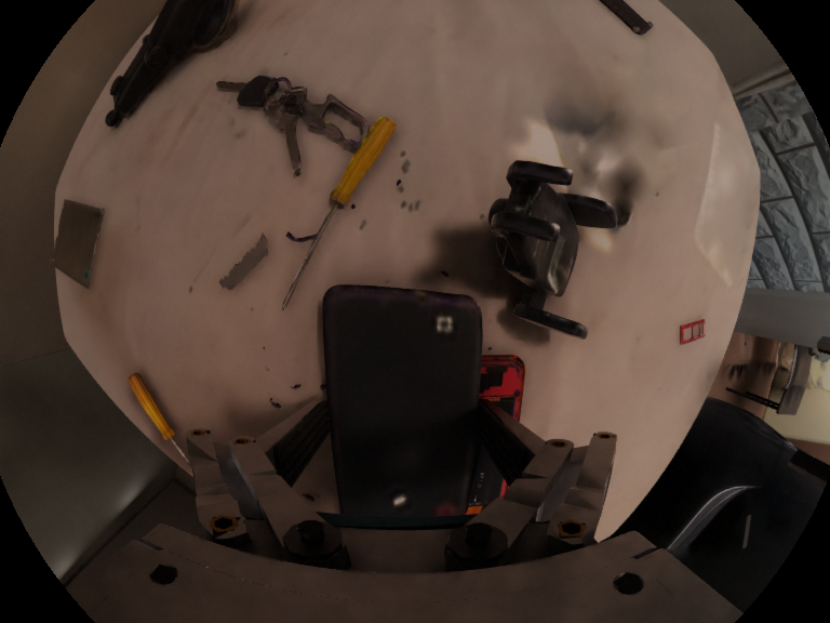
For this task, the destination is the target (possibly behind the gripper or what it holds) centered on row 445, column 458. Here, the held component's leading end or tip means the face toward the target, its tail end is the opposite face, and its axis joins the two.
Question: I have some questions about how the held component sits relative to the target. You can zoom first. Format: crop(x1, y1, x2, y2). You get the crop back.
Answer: crop(190, 223, 590, 623)
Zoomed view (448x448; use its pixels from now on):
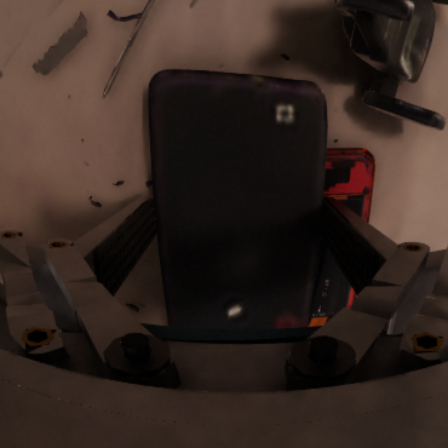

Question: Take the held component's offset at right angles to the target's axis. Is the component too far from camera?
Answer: No

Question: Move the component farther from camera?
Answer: Yes

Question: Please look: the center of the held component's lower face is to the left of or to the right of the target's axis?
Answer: Left

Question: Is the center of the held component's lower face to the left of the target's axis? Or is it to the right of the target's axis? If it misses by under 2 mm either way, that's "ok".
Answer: Left

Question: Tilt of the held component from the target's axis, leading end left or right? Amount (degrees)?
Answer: 1° right

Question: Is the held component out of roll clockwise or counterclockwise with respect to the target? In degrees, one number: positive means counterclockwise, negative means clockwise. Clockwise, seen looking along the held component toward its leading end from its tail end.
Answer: -1

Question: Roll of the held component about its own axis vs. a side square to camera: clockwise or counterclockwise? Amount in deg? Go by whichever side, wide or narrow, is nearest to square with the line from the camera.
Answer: 1° counterclockwise

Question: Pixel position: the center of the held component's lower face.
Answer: (237, 241)

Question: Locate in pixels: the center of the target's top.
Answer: (300, 249)

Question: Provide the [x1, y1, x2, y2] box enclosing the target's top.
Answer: [231, 153, 373, 322]

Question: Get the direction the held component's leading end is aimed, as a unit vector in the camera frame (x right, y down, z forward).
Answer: [-0.02, -0.10, 0.99]

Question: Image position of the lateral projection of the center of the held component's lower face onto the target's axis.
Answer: (303, 258)

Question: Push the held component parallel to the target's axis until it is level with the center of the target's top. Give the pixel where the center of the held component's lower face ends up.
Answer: (237, 231)

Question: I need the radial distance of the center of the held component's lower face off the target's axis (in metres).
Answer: 0.0365
